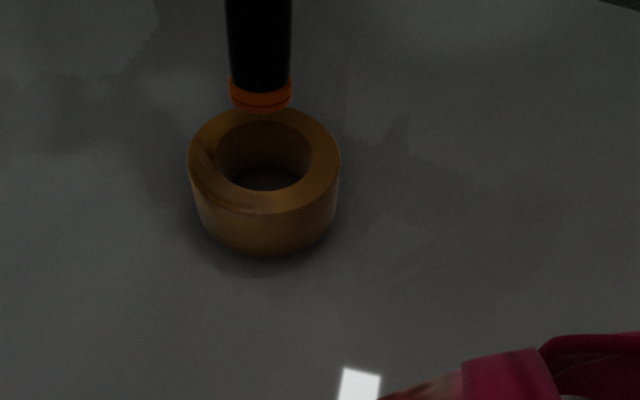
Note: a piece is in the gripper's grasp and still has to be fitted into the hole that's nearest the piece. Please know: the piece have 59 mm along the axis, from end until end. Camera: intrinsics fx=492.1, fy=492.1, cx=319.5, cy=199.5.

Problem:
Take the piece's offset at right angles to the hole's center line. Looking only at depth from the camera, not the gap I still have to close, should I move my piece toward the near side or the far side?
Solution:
Toward the near side.

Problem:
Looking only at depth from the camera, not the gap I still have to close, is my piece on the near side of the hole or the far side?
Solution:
It's on the far side.

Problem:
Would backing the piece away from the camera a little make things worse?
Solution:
Yes

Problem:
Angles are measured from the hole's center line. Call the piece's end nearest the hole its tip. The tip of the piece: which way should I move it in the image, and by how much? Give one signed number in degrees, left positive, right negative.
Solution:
-2.2°

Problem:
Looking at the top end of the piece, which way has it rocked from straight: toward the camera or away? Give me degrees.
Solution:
Away from the camera, 6.1°
